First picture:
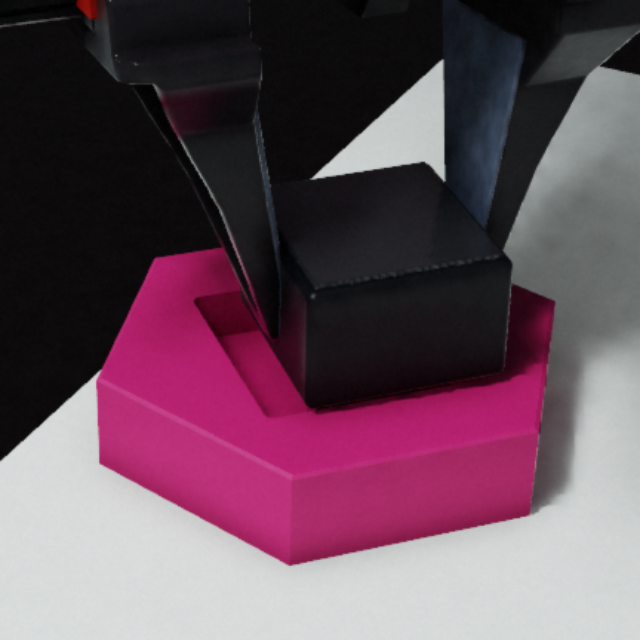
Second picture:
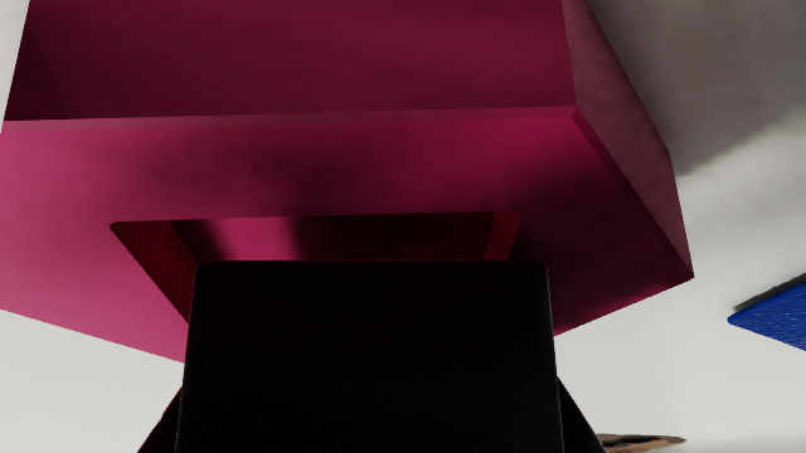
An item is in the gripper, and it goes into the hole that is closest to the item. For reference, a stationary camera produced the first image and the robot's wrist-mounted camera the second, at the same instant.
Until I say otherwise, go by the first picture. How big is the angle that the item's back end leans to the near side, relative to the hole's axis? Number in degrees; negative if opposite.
1.1
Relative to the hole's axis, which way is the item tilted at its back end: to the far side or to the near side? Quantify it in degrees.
Near side, 1.1 degrees
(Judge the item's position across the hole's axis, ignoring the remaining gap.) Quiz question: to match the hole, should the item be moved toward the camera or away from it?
Away from it
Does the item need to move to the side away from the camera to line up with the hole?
Yes
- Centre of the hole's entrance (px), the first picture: (334, 337)
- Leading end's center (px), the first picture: (368, 337)
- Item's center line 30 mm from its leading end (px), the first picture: (372, 224)
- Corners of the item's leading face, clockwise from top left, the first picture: (238, 300), (423, 268), (506, 375), (307, 413)
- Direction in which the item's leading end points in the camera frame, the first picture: [-0.01, 0.82, 0.58]
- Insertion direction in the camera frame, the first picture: [-0.03, 0.83, 0.56]
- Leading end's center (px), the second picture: (374, 312)
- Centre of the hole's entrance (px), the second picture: (332, 291)
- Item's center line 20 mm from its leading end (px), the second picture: (374, 437)
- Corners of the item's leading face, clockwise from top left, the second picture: (193, 256), (548, 254), (501, 352), (253, 353)
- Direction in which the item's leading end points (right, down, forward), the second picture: [-0.01, -0.91, 0.41]
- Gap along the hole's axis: 2 mm
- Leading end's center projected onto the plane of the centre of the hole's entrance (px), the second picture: (374, 301)
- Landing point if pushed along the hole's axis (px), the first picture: (368, 344)
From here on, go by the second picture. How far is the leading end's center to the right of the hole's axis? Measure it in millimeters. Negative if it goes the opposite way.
7
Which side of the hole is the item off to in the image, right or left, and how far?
Right, 7 mm
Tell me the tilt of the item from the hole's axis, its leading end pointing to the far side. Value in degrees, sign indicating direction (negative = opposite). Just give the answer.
-0.8
